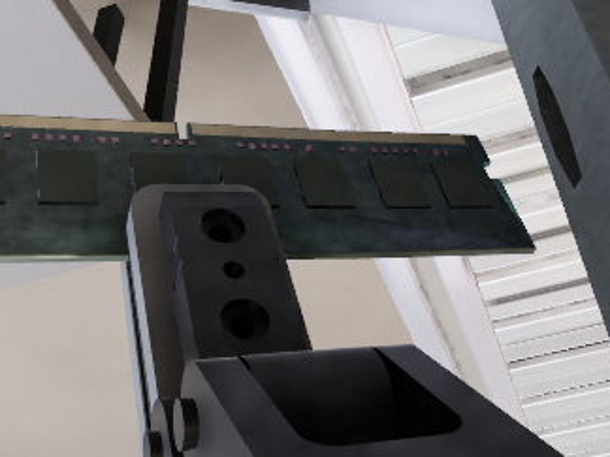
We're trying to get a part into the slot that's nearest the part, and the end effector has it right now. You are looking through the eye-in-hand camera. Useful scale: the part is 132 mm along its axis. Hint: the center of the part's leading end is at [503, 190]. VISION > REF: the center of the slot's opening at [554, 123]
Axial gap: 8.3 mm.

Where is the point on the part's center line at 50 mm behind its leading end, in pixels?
[258, 187]
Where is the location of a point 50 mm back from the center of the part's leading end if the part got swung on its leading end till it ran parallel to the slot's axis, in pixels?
[250, 158]
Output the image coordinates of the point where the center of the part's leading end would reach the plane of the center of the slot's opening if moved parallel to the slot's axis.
[543, 195]
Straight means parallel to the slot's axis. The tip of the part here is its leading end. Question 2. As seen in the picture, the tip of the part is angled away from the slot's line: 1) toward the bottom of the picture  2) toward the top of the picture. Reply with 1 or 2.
2
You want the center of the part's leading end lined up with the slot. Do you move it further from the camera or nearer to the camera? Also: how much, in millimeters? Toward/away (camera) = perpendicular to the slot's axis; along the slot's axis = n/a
nearer, 0.2 mm
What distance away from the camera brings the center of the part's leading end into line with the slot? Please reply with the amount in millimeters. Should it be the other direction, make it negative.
-0.2
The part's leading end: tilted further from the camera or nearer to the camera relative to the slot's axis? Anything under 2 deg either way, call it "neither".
further
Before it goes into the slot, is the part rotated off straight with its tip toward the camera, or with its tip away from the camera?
It's rotated with its tip away from the camera.
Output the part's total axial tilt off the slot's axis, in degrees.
11.7 deg
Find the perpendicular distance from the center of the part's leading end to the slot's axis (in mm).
14.4 mm
